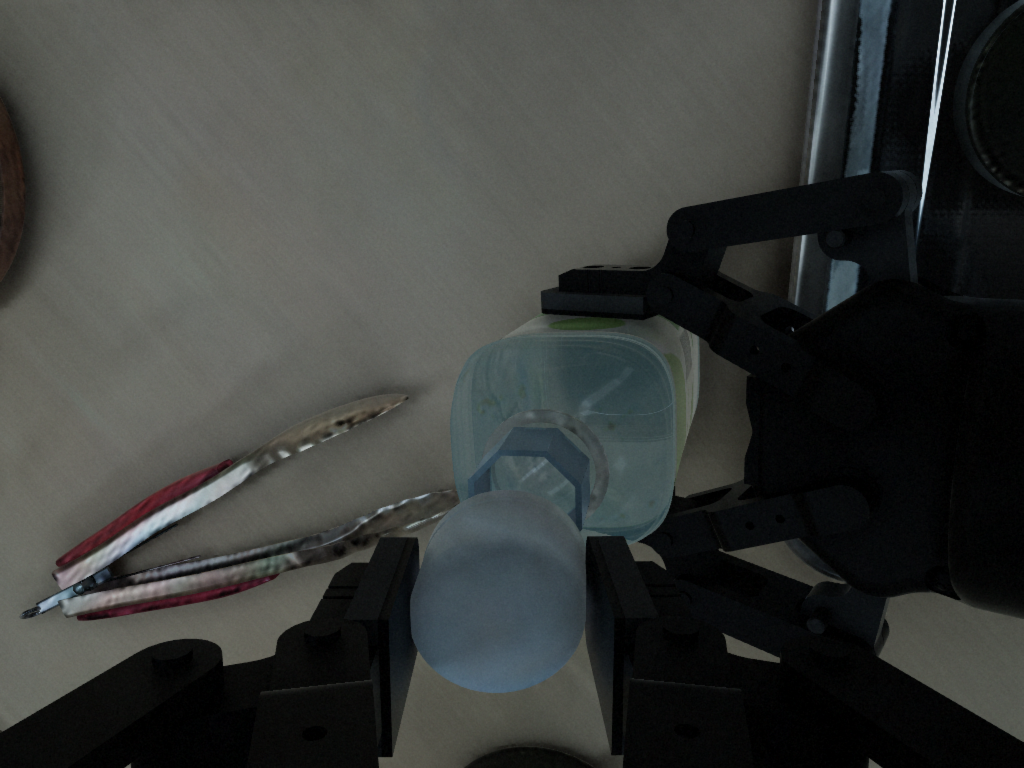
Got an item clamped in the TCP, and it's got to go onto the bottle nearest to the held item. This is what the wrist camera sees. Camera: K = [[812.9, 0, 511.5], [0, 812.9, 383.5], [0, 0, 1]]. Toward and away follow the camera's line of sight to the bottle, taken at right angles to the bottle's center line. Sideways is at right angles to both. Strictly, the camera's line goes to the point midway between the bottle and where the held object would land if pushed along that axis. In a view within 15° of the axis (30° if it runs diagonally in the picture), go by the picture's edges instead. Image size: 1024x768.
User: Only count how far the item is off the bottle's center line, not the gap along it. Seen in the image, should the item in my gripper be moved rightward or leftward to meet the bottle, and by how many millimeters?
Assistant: Leftward, 1 mm
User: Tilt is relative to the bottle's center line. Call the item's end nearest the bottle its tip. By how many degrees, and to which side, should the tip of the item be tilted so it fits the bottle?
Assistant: 12° to the right
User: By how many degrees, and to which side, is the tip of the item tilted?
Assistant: 12° to the left
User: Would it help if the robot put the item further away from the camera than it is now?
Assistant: No
